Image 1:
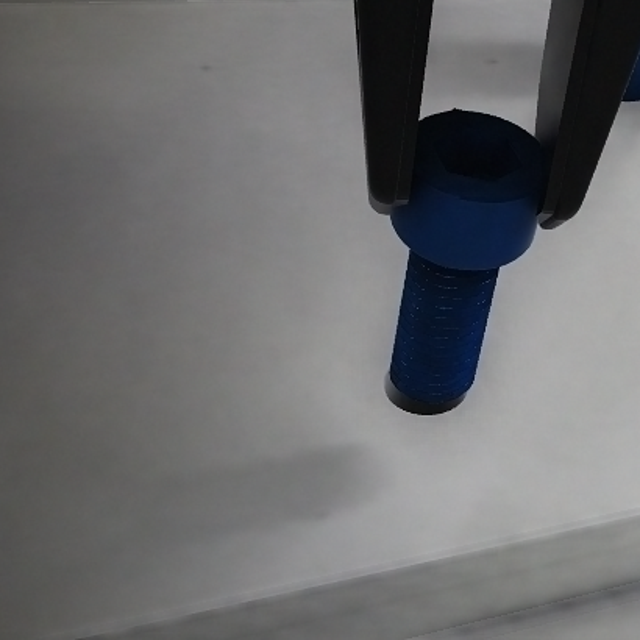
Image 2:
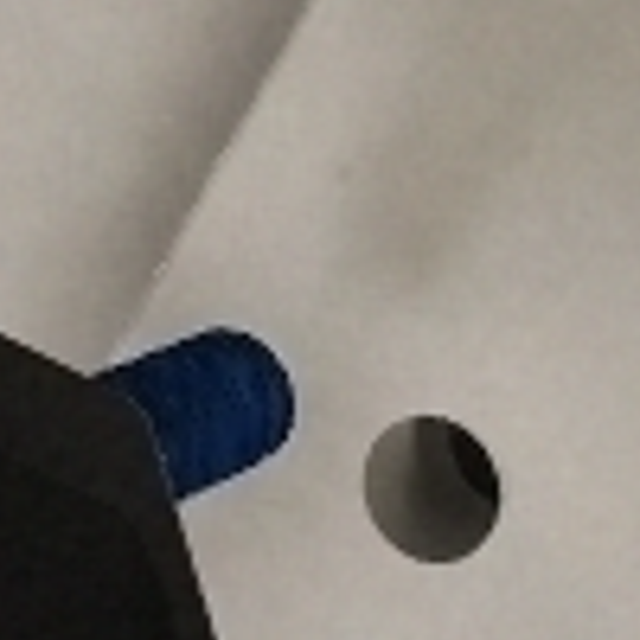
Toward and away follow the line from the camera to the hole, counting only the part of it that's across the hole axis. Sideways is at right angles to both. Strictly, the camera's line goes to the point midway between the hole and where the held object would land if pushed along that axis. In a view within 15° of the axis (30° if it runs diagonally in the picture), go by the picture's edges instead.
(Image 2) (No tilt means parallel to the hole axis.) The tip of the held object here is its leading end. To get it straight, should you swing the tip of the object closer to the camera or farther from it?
farther
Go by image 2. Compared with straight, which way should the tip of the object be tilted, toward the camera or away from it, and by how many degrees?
Away from the camera, 4°
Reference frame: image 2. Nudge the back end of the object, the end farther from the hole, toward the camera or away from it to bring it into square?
Toward the camera
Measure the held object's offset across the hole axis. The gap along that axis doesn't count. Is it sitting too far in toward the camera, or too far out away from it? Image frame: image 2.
Too far out away from it
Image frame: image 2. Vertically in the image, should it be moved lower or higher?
Lower
